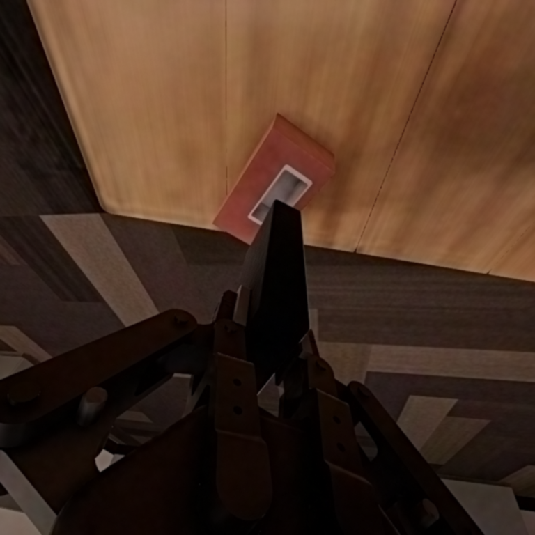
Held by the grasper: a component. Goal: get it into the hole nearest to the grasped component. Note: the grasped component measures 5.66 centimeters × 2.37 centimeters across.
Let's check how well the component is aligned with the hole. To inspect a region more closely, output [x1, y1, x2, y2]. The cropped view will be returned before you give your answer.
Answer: [110, 130, 430, 450]
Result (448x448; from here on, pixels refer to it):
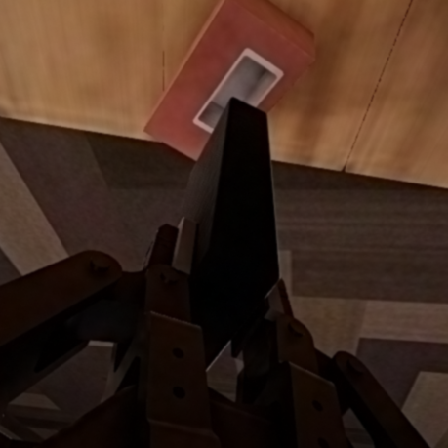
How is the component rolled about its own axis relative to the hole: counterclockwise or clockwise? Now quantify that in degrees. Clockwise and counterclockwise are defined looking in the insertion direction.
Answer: counterclockwise, 7°
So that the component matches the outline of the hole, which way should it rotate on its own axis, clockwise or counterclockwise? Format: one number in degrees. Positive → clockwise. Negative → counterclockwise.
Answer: 7
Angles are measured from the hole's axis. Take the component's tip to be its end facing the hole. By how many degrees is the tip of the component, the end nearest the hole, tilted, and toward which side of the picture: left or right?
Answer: 2° to the left
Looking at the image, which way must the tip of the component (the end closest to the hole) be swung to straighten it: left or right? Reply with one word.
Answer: right
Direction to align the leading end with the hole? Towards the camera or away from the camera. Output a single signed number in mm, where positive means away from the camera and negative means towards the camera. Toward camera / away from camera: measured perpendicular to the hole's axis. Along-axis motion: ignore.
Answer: -9
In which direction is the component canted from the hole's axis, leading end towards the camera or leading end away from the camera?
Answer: away
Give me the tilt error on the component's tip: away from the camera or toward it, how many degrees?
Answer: Away from the camera, 13°
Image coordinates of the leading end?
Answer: [227, 144]
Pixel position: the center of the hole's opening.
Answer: [235, 99]
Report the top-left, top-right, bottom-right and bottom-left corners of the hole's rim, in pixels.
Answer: [245, 54], [278, 76], [227, 137], [197, 119]
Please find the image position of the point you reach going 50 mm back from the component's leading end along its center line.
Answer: [222, 187]
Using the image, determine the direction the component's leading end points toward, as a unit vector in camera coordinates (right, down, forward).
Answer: [0.07, -0.52, 0.85]
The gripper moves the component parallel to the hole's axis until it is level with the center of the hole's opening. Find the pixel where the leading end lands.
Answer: [234, 111]
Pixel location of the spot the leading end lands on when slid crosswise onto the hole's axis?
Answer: [228, 131]
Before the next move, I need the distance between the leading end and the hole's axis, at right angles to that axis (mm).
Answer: 9 mm
